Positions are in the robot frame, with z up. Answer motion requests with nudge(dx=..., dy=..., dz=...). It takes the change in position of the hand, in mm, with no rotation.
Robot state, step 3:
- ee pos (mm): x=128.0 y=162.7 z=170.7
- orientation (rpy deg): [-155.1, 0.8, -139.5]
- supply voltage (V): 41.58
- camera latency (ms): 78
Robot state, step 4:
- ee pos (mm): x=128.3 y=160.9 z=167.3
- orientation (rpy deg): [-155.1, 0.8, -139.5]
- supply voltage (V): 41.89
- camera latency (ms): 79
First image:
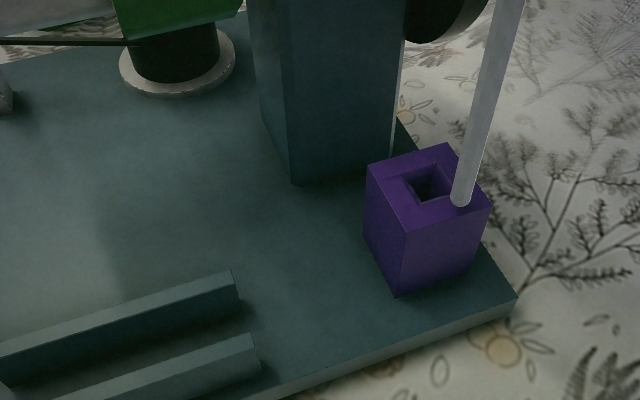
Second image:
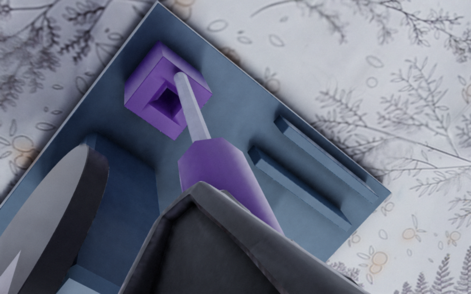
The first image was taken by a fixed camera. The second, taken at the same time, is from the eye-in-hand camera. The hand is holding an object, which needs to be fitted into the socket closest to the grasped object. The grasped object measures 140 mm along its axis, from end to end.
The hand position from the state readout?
x=128.3 y=160.9 z=167.3

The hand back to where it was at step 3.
nudge(dx=-0.3, dy=1.8, dz=3.4)
